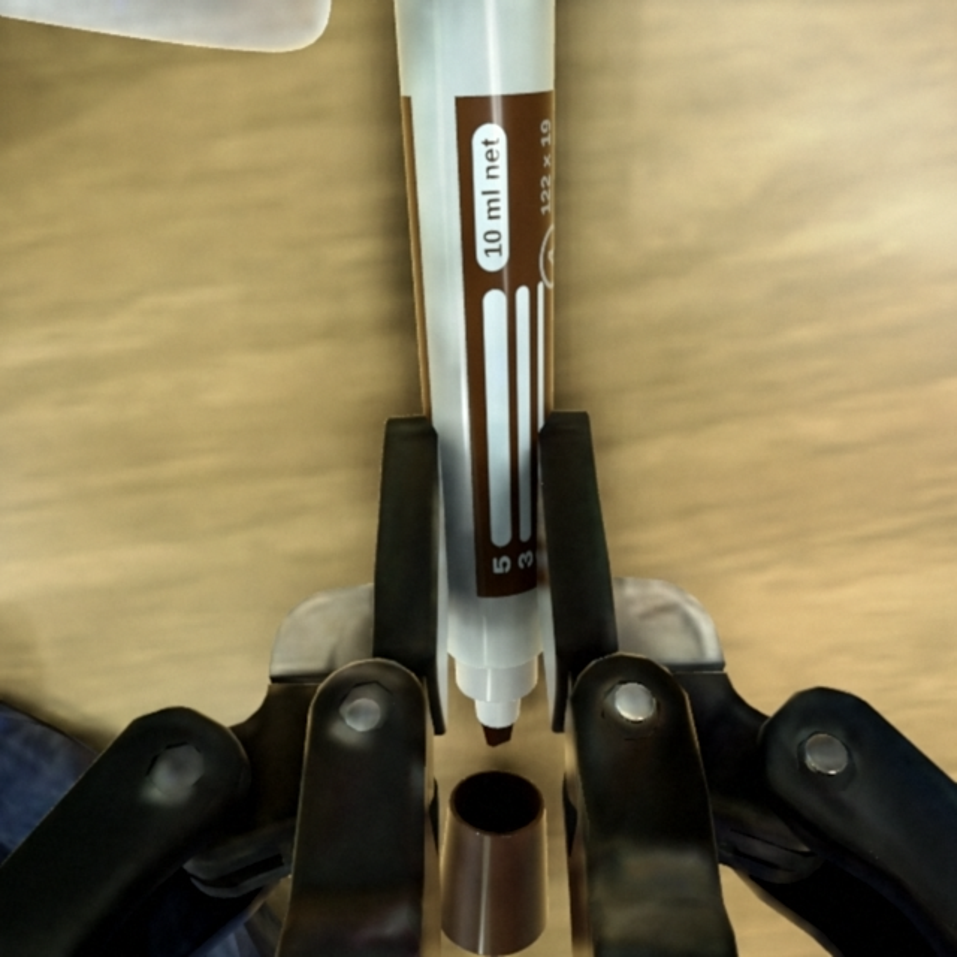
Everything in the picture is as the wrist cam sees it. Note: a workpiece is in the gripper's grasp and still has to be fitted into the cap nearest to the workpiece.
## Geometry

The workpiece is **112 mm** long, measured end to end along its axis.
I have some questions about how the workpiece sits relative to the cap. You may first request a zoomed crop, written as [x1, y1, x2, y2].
[350, 580, 650, 880]
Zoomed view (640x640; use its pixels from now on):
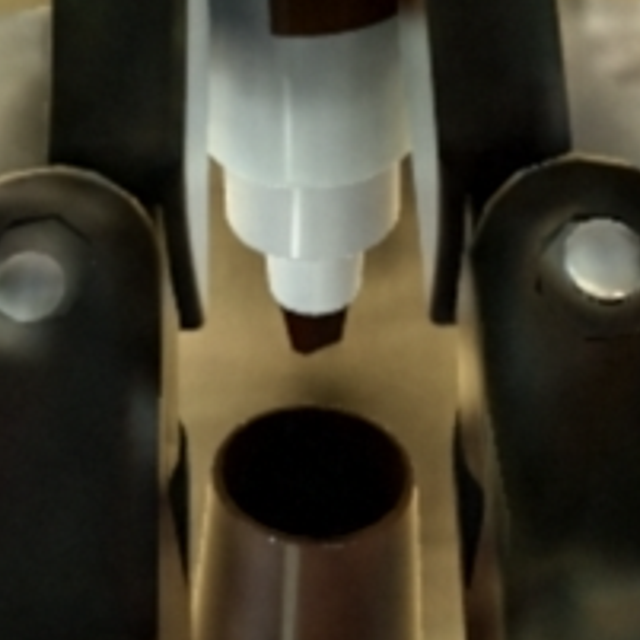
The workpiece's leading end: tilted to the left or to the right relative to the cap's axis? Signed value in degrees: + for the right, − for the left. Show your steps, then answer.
Leading end at (321, 352)
20 mm back along its center line: (314, 128)
If it were straight, that would be at (332, 122)
The difference has a component of 17.9 px to the left
At about 14.05 px/mm, that's 17.9 / 14.05 = 1.3 mm
Its back end leans asin(1.3 / 20) = 4° that way, so its leading end points to the right
So: 4
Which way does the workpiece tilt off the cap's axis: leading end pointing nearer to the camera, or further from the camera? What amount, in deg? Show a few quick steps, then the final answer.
If it were straight, the workpiece would be seen about 52° from end-on
It's seen about 50° from end-on
Its back end leans 52 - 50 = 2° nearer to the camera, so its leading end points further from the camera
So: further, 2°
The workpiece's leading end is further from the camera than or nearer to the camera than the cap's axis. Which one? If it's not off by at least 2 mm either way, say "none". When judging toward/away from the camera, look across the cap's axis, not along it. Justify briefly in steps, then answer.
Leading end at (321, 352), cap at (313, 470)
Gap along the axis ≈ 7.6 mm
Pushed straight in, it lands at (317, 433)
Its miss has a component of 36.9 px further from the camera
Scale that way ≈ 9.02 px/mm
Offset = 36.9 / 9.02 = 4.1 mm
So: further
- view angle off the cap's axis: 49°
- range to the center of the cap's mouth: 16.1 cm
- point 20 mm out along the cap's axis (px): (324, 245)
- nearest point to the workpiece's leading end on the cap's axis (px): (317, 387)
